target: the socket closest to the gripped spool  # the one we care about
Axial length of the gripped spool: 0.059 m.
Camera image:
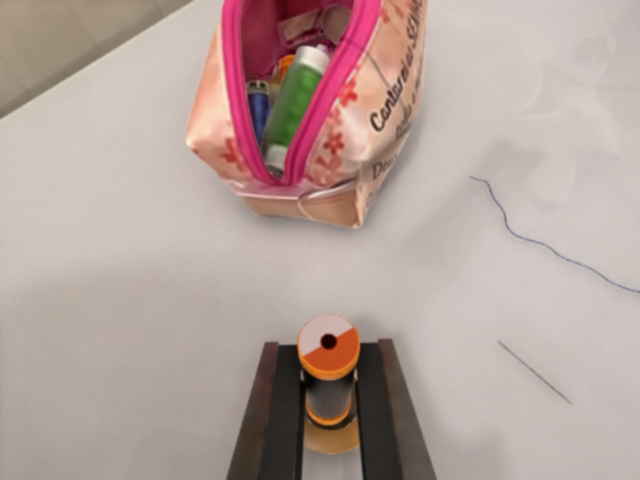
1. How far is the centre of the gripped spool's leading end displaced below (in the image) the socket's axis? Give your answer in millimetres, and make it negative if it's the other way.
4.0
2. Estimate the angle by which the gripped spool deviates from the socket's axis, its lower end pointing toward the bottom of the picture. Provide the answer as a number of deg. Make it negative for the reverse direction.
12
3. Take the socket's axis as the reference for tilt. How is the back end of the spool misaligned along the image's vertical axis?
Tilted up
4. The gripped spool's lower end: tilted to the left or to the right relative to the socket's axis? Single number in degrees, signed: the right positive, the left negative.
0
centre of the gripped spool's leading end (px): (328, 401)
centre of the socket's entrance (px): (329, 391)
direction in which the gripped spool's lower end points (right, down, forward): [0.01, 0.60, 0.80]
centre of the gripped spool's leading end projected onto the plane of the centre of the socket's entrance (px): (328, 401)
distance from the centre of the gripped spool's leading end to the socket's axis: 4.0 mm
